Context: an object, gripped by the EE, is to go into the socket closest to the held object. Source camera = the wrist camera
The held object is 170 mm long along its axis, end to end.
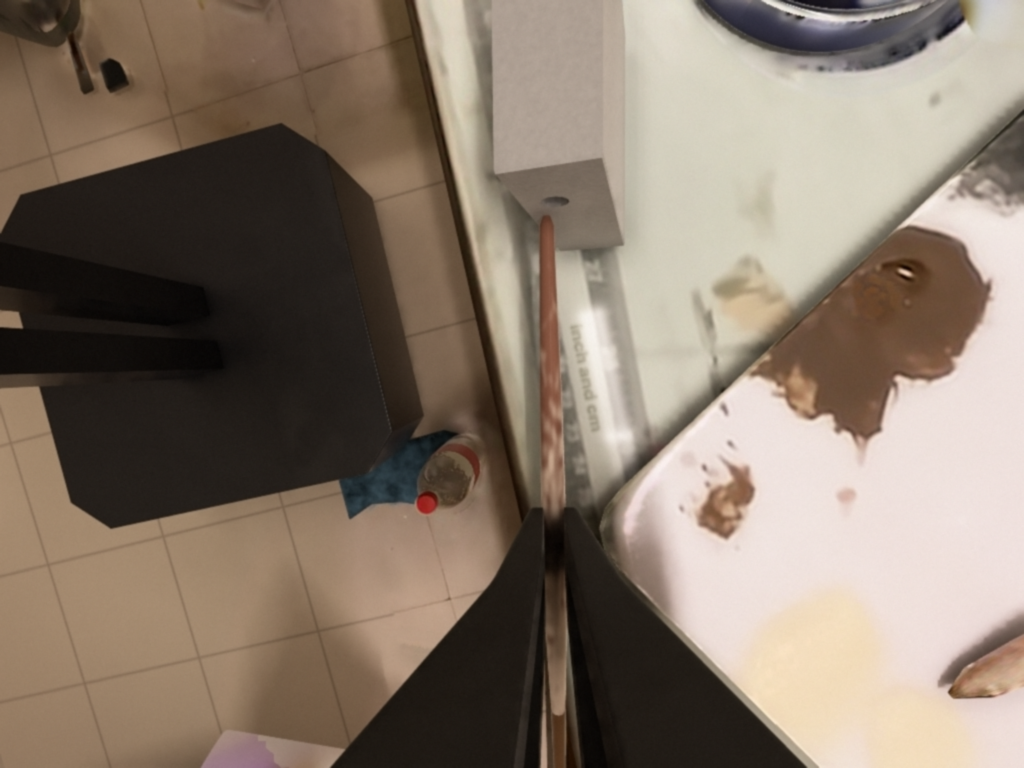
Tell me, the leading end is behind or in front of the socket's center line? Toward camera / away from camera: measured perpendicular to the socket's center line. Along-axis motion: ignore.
behind

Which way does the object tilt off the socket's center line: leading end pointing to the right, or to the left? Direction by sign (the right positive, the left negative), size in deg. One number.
-1

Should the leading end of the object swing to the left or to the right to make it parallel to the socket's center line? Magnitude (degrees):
right, 1 deg

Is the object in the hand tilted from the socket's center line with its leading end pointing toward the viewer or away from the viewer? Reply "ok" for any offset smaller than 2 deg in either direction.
toward

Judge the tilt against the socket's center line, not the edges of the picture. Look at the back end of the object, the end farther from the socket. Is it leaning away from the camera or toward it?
Away

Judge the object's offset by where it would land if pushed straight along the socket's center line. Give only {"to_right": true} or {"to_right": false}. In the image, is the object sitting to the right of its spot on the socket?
{"to_right": false}

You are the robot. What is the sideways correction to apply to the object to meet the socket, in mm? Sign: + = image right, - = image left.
+1.7 mm
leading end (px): (546, 216)
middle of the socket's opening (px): (554, 202)
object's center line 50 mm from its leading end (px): (551, 436)
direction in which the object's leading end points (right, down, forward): [-0.04, -0.98, -0.19]
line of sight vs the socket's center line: 70 deg
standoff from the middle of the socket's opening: 0.2 mm
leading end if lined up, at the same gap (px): (554, 203)
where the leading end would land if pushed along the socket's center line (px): (546, 214)
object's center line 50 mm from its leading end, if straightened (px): (547, 443)
